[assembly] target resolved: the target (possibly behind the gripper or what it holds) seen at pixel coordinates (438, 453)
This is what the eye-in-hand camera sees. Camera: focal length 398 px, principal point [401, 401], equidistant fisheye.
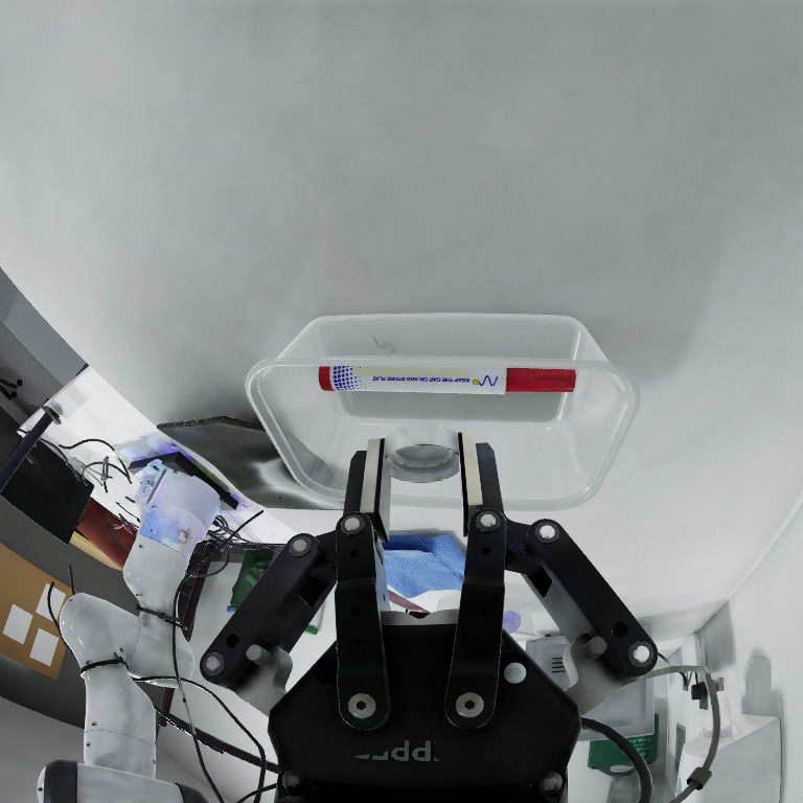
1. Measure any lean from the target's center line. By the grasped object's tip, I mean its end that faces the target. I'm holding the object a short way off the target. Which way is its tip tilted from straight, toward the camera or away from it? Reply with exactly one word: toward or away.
toward
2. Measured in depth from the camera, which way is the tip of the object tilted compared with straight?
Toward the camera
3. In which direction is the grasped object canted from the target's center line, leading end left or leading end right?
left
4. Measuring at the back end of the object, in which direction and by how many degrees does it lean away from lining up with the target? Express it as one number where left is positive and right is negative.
-8°
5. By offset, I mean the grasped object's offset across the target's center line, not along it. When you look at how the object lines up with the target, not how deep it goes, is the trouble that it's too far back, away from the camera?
No
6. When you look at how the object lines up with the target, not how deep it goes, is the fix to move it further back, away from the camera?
Yes
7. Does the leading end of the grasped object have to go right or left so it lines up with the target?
right
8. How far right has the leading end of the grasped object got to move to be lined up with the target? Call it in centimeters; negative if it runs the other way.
+0.74
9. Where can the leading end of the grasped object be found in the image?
[422, 444]
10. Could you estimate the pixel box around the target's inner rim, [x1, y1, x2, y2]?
[235, 367, 647, 509]
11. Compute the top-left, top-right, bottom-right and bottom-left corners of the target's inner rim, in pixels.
[235, 367], [647, 372], [583, 509], [308, 496]
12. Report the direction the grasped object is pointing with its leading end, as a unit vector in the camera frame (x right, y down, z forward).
[0.01, -0.79, 0.61]
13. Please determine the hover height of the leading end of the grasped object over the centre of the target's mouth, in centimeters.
1.20 cm
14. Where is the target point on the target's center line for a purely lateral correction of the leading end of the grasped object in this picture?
[436, 474]
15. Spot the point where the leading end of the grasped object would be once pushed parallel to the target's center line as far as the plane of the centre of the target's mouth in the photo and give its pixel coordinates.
[425, 421]
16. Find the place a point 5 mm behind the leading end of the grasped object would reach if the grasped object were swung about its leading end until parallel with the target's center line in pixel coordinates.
[421, 454]
